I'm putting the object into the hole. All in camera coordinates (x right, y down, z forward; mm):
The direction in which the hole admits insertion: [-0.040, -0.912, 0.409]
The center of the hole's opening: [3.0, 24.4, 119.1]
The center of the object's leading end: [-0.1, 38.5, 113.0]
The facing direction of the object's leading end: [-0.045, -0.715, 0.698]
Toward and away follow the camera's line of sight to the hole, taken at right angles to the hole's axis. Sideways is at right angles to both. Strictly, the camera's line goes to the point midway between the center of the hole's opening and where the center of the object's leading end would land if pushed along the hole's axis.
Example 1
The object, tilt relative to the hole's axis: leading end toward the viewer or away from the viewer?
Away
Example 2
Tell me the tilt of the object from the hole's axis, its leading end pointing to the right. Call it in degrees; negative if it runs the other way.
-1
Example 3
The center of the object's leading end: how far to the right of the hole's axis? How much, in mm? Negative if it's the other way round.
-3.7
